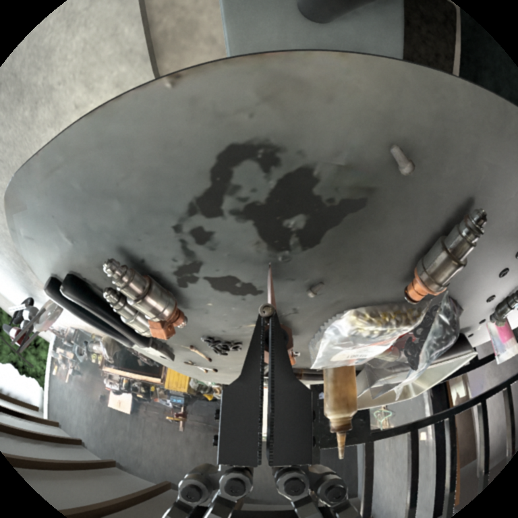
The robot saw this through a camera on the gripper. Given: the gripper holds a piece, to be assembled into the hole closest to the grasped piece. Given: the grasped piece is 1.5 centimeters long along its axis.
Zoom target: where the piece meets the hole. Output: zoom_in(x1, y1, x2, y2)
zoom_in(230, 270, 330, 370)
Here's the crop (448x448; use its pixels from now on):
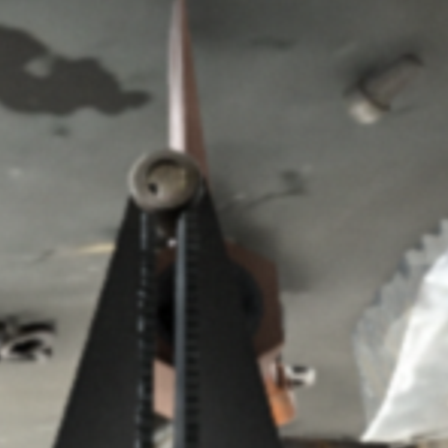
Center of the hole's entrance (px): (206, 305)
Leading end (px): (178, 227)
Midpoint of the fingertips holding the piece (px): (168, 151)
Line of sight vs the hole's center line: 20°
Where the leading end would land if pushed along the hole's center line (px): (177, 231)
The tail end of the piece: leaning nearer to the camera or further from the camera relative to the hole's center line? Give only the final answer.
Nearer
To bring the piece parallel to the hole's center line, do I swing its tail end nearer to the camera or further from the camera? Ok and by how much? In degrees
Further, 10°
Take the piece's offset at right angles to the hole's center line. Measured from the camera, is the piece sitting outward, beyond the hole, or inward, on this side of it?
Outward
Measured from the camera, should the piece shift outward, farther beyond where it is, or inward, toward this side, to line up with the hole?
Inward
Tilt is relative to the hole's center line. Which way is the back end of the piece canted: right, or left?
It's canted left.
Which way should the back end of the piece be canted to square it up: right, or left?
It should be canted right.
